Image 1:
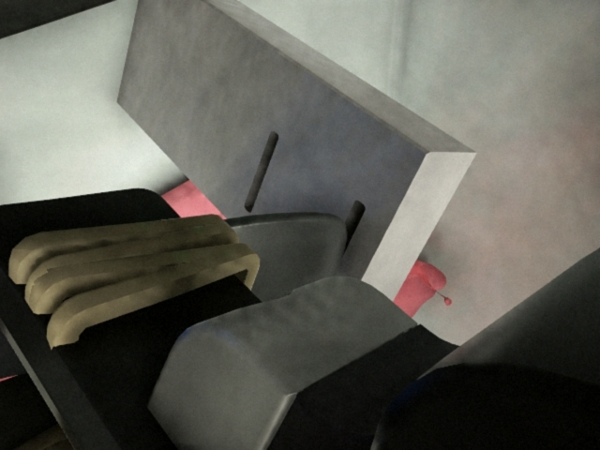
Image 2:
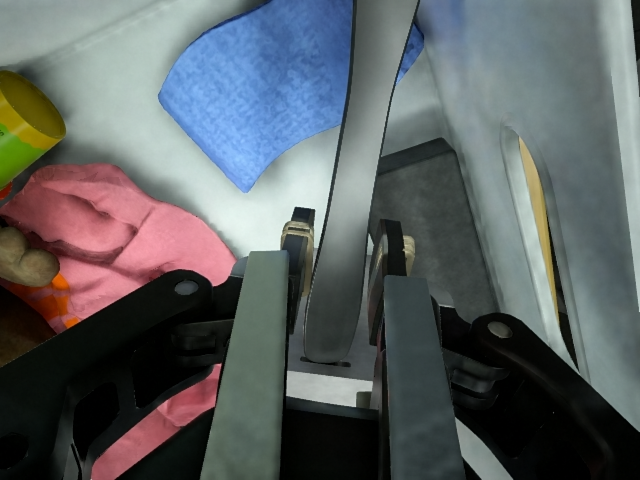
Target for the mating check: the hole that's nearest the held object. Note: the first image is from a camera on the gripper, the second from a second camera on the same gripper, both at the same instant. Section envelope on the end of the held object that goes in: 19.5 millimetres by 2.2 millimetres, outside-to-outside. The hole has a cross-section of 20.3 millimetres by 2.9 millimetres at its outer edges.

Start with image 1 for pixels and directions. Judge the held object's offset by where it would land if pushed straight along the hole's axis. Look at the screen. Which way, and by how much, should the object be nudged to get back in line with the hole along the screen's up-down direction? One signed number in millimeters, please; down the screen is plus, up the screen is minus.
-2 mm

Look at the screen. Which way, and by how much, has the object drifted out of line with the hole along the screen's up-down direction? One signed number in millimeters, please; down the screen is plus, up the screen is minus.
+2 mm

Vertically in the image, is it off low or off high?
Low

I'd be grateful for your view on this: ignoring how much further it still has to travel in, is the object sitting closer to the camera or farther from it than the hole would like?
closer

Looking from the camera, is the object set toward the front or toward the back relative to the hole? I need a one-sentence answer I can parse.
It is set toward the front.

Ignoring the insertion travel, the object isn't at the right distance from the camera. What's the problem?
It's too close to the camera.

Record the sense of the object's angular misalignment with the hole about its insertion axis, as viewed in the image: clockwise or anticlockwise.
anticlockwise

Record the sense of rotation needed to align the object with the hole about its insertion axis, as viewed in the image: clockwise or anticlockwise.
clockwise
